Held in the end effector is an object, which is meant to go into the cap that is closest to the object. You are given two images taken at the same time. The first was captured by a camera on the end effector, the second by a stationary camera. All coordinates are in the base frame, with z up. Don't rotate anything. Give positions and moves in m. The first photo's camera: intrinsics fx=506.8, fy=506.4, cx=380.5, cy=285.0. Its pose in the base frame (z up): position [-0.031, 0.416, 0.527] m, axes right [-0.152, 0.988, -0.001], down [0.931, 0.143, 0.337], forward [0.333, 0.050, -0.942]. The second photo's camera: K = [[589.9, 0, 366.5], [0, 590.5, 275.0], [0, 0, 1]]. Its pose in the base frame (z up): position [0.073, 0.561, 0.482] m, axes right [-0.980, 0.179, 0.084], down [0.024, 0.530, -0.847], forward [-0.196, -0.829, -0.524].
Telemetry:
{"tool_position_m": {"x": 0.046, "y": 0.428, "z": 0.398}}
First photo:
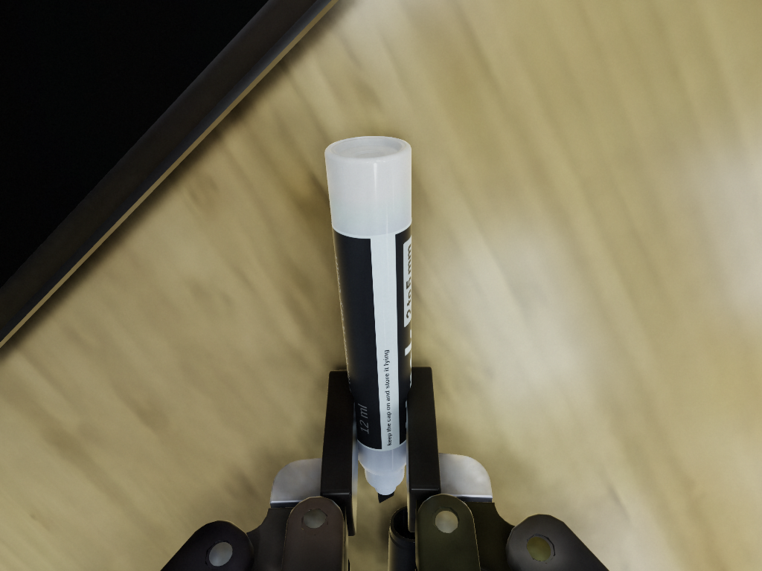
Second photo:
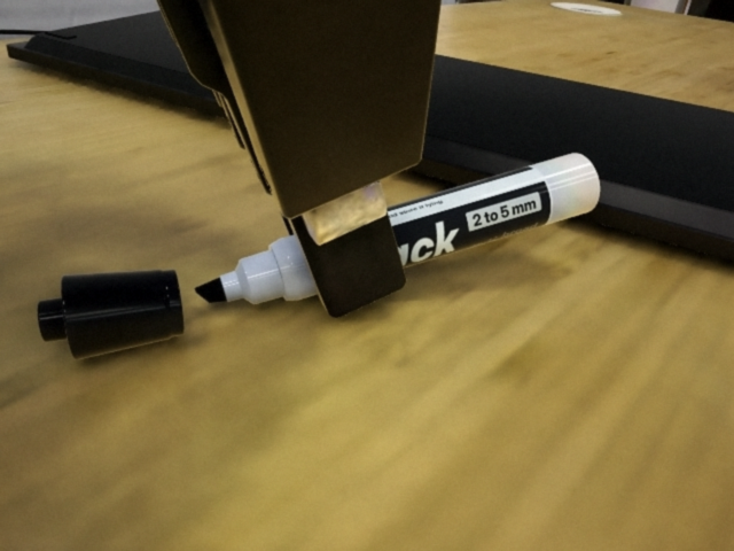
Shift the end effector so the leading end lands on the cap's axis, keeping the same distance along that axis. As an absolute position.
{"x": 0.044, "y": 0.437, "z": 0.403}
